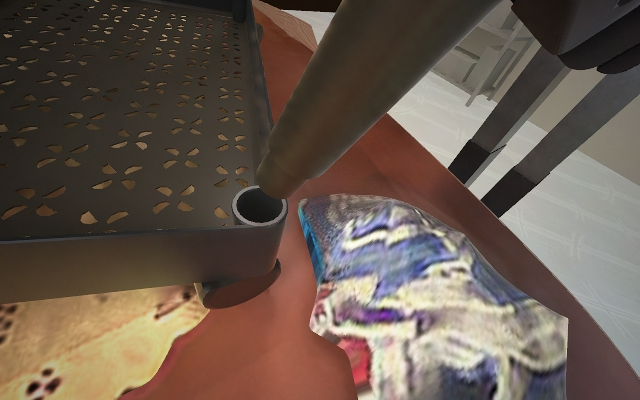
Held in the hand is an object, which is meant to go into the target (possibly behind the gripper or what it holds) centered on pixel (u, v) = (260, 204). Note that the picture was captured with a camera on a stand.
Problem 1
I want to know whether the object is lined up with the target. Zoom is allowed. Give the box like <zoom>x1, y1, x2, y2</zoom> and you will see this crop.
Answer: <zoom>160, 0, 430, 270</zoom>
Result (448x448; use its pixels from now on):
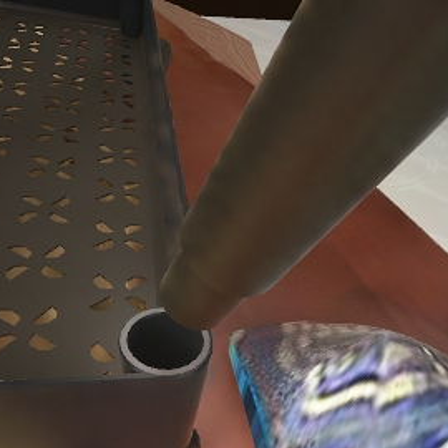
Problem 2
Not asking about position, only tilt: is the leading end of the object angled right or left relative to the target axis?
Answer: Left
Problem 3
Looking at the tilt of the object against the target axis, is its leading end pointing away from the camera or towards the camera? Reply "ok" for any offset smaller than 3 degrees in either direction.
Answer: Away
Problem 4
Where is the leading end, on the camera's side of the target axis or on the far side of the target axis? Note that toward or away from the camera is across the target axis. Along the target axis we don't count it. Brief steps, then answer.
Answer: Leading end at (194, 298), target at (166, 339)
Gap along the axis ≈ 9.6 mm
Pushed straight in, it lands at (190, 332)
Its miss has a component of 9.5 px away from the camera
Scale that way ≈ 3.83 px/mm
Offset = 9.5 / 3.83 = 2.5 mm
=> Far side
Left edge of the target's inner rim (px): (128, 336)
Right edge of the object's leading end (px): (228, 306)
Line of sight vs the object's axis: 33 degrees
